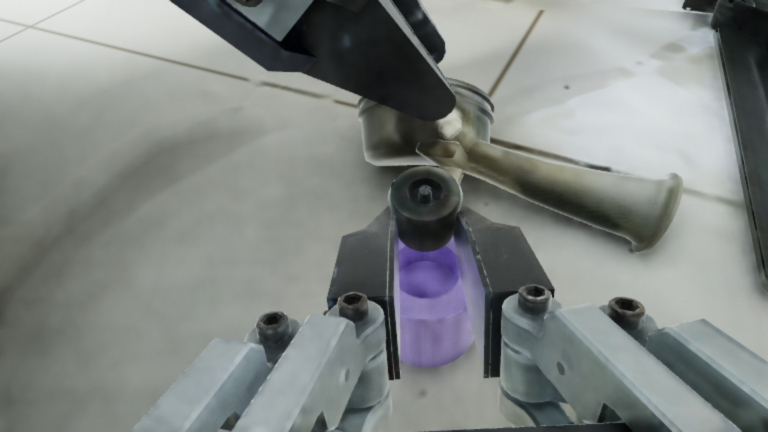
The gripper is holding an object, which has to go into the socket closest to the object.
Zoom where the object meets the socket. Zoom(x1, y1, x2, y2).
zoom(300, 130, 520, 350)
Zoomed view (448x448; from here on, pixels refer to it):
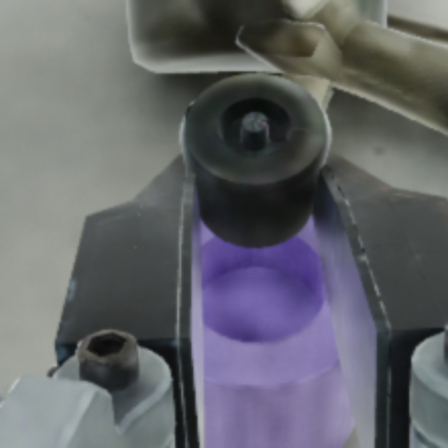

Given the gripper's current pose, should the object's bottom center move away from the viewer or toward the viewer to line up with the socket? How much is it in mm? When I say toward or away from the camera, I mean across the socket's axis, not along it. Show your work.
Bottom at (254, 202), socket at (255, 281)
Gap along the axis ≈ 17.1 mm
Pushed straight in, it lands at (256, 268)
Its miss has a component of 12.7 px away from the viewer
Scale that way ≈ 4.97 px/mm
Offset = 12.7 / 4.97 = 2.6 mm
Answer: toward, 2.6 mm

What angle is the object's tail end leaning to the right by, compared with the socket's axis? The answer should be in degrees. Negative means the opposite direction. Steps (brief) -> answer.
Bottom at (254, 202)
20 mm back along its center line: (254, 121)
If it were straight, that would be at (252, 107)
The difference has a component of 1.7 px to the right
At about 7.45 px/mm, that's 1.7 / 7.45 = 0.2 mm
Its tail end leans asin(0.2 / 20) = 1° that way, so its bottom points to the left
Answer: 1

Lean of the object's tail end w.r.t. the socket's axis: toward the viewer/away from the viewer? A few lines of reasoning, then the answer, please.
If it were straight, the object would be seen about 40° from end-on
It's seen about 33° from end-on
Its tail end leans 40 - 33 = 7° toward the viewer, so its bottom points away from the viewer
Answer: toward

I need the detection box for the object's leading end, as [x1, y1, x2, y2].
[196, 155, 313, 253]

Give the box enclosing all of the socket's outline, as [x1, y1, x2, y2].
[184, 225, 326, 342]

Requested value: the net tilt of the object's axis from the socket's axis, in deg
7 deg
